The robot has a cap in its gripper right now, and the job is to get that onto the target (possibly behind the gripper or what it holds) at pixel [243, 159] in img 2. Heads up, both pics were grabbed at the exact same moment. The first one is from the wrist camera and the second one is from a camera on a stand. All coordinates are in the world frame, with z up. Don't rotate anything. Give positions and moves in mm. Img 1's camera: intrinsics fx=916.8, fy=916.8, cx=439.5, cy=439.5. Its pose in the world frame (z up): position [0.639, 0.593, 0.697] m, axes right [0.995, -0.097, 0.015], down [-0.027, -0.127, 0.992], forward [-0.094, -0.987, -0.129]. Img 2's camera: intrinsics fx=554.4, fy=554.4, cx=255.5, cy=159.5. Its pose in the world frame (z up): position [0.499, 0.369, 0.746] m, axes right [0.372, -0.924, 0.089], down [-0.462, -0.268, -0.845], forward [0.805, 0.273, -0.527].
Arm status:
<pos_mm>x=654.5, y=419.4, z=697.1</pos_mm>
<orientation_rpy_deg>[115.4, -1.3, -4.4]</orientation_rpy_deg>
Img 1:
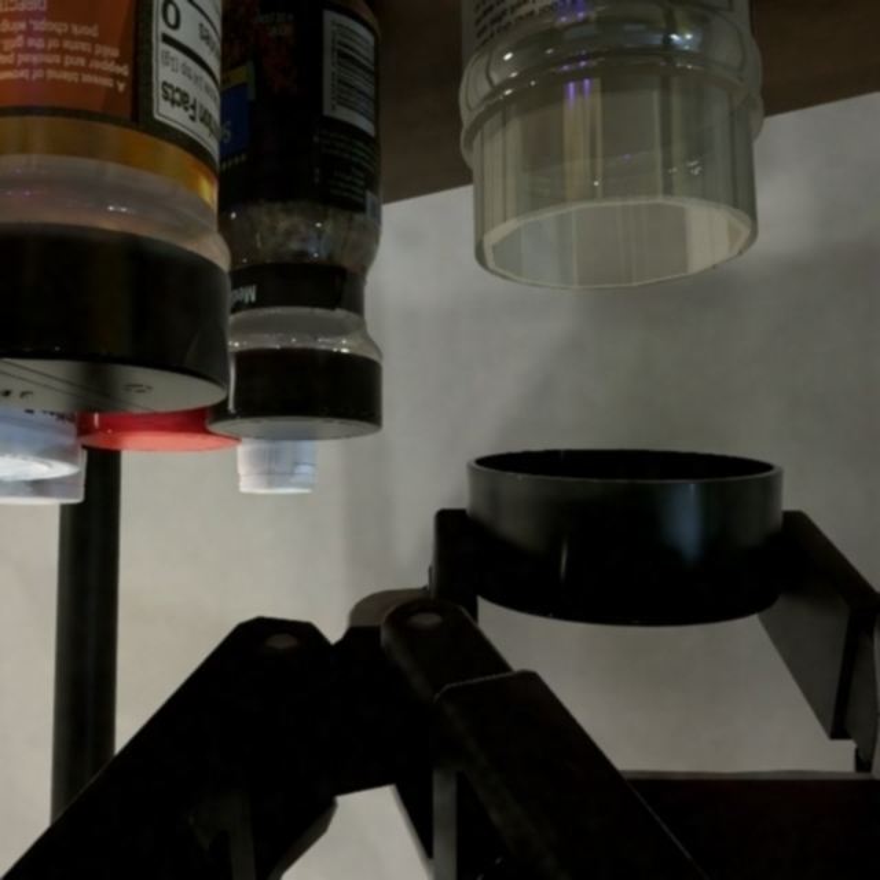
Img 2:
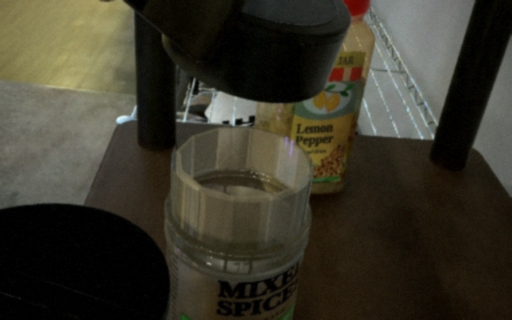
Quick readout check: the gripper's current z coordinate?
697.1 mm
